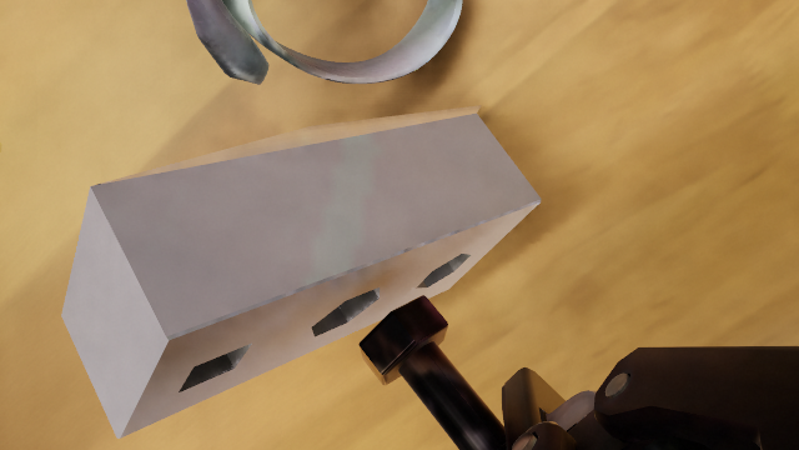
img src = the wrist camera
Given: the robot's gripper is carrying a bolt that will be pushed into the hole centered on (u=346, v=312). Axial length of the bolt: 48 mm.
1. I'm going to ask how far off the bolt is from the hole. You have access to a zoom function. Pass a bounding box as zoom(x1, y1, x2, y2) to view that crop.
zoom(190, 150, 490, 450)
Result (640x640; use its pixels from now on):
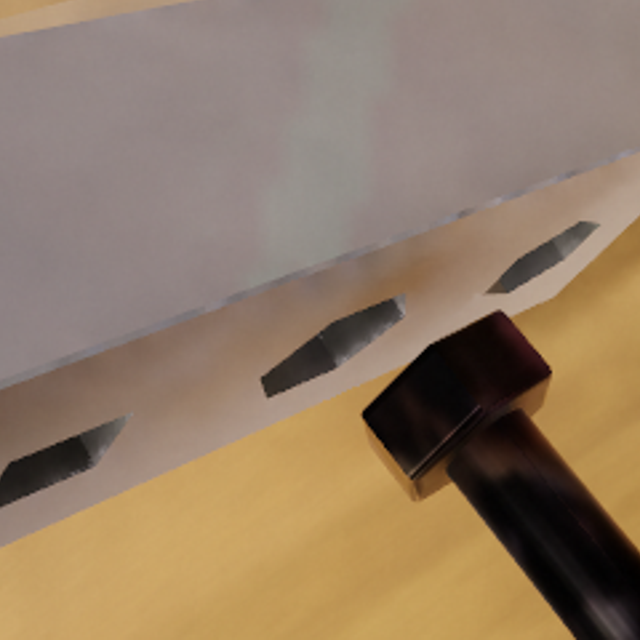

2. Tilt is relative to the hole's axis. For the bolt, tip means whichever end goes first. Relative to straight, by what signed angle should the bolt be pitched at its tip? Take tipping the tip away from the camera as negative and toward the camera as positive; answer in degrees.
+4.5°

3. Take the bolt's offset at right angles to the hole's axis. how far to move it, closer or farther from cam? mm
farther, 11.2 mm

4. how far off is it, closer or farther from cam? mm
closer, 11.2 mm

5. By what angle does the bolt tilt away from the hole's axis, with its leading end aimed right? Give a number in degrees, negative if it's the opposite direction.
-6.4

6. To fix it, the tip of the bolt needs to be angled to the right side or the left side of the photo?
It needs to be angled to the right side.

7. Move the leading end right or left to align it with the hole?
Left

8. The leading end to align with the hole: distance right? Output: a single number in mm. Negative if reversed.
-7.8
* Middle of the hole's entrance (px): (335, 346)
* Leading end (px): (427, 369)
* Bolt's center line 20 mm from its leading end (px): (539, 508)
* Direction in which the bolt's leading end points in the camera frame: [-0.62, -0.71, 0.35]
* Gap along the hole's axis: 10.6 mm
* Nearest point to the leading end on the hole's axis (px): (379, 419)
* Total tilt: 7.8°
